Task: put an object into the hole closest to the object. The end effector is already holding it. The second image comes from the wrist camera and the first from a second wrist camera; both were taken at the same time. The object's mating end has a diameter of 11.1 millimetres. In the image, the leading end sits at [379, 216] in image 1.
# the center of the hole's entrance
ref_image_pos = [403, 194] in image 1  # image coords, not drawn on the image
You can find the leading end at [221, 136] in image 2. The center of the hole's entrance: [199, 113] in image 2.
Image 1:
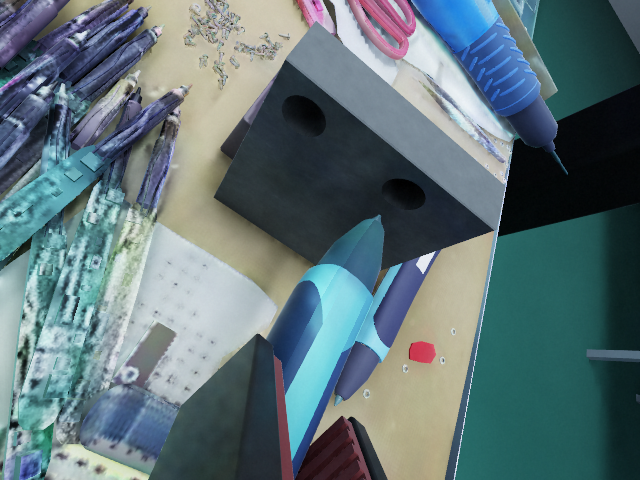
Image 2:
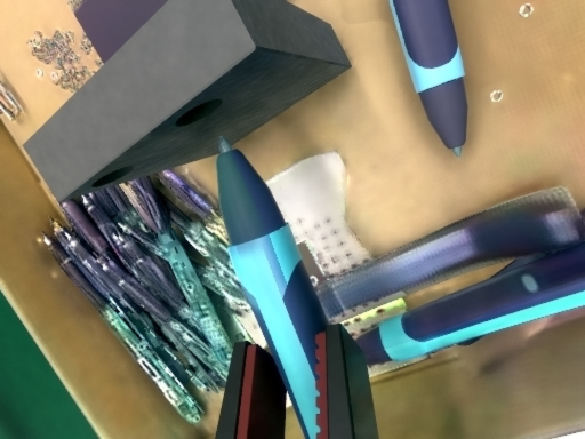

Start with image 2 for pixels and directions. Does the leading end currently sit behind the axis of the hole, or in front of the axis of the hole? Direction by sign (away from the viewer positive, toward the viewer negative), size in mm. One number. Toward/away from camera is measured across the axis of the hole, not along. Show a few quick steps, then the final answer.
Image 2: leading end at [221, 136], hole at [199, 113]
Image 1: leading end at [379, 216], hole at [403, 194]
Let g be the gap along the axis, d the offset away from image 2's camera, and s the offset to the right in image 2
s ≈ 2.2 mm
In image 2 it looks 8.7 mm out along the axis: 0.97 g + 0.23 d = 8.7
In image 1 it looks -4.6 mm across the axis (right is positive): -0.85 d + 0.53 s = -4.6
Solving: g = 7.4 mm, d = 6.8 mm
So: 6.8
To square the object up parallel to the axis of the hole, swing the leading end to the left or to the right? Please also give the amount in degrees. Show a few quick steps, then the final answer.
Leading end at [221, 136]
50 mm back along its center line: [277, 290]
If it were straight, that would be at [301, 279]
The difference has a component of 26.7 px to the left
At about 3.22 px/mm, that's 26.7 / 3.22 = 8.3 mm
Its tail end leans asin(8.3 / 50) = 10° that way, so its leading end points to the right
So: Left, 10 deg
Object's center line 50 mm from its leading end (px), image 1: [305, 340]
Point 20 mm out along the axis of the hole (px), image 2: [235, 176]
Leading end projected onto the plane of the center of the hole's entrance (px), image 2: [208, 114]
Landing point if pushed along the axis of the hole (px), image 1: [386, 200]
